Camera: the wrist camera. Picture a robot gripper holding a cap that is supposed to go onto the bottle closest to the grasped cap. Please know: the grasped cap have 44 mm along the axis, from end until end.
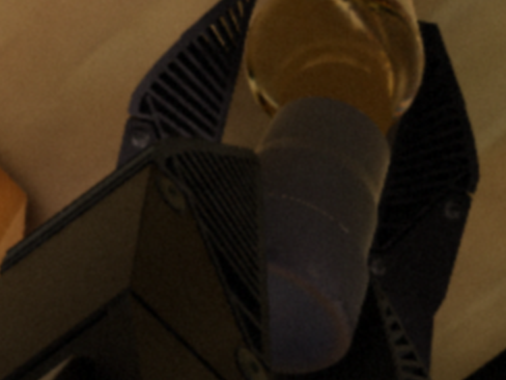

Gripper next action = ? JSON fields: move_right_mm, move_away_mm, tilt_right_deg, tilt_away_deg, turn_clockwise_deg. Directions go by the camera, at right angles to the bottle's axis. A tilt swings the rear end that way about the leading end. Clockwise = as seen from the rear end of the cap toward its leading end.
{"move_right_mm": 1.2, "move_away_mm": -2.4, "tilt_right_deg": 16, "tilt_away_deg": -15, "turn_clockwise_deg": 0}
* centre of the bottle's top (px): (335, 113)
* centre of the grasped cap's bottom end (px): (329, 145)
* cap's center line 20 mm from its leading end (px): (300, 213)
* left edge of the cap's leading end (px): (269, 133)
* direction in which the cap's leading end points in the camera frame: [0.24, -0.59, 0.77]
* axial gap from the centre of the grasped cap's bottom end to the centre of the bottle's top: 9.9 mm
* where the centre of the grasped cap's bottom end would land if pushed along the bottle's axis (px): (329, 123)
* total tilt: 22°
